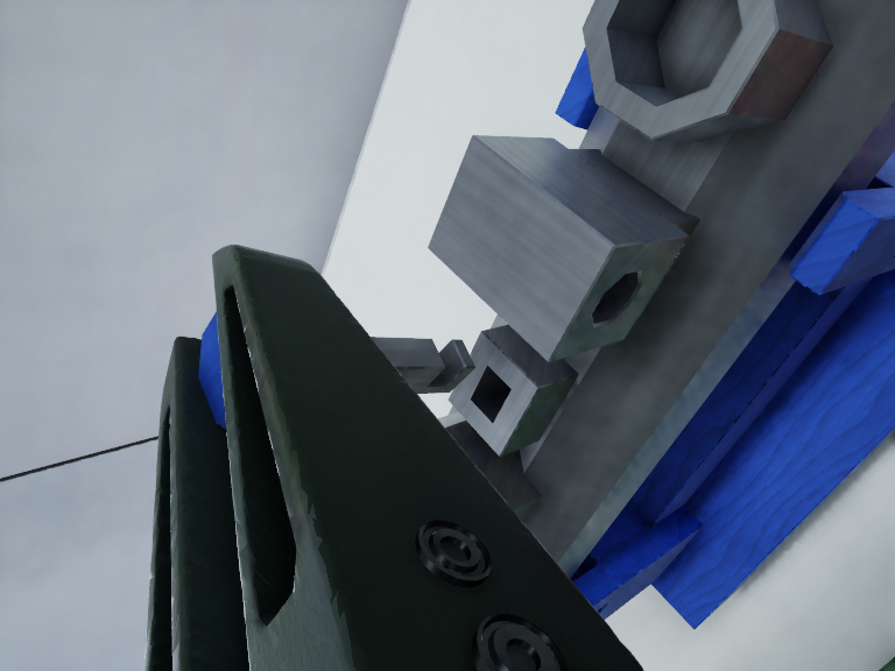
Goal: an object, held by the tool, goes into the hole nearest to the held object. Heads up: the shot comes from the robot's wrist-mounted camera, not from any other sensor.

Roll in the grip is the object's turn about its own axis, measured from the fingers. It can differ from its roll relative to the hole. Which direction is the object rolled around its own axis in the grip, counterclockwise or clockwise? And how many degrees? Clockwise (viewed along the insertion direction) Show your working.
Across its leading end, its midline runs from (449, 351) to (463, 380)
Square in the fingers, that would run from (448, 353) to (464, 379)
So it's rolled about 10° clockwise
Final answer: clockwise, 10 deg

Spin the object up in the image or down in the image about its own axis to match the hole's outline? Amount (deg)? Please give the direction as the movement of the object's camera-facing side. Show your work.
Across its leading end, its midline runs from (449, 351) to (463, 380)
Matched to the hole, that would run from (447, 354) to (465, 377)
So it's rolled about 15° down in the image
Final answer: up, 15 deg

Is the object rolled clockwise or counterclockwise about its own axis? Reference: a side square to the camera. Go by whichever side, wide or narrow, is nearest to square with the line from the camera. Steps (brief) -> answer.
Across its leading end, its midline runs from (449, 351) to (463, 380)
Square to the camera, that would run from (456, 348) to (456, 383)
So it's rolled about 34° counterclockwise
Final answer: counterclockwise

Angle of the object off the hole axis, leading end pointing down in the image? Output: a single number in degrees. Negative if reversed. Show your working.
Leading end at (456, 366)
10 mm back along its center line: (411, 366)
If it were straight, that would be at (412, 378)
The difference has a component of 11.7 px up in the image
At about 6.17 px/mm, that's 11.7 / 6.17 = 1.9 mm
Its back end leans asin(1.9 / 10) = 11° that way, so its leading end points down in the image
Final answer: 11

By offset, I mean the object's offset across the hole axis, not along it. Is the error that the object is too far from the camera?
No

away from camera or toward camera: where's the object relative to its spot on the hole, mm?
toward camera, 3.6 mm
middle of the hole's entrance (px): (490, 394)
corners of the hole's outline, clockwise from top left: (487, 364), (511, 389), (493, 423), (470, 399)
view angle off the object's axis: 47 deg
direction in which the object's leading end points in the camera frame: [0.73, 0.03, 0.68]
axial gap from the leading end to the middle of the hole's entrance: 9.4 mm
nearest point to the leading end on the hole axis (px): (454, 406)
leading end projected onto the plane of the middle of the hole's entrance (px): (493, 356)
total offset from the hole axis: 7.4 mm
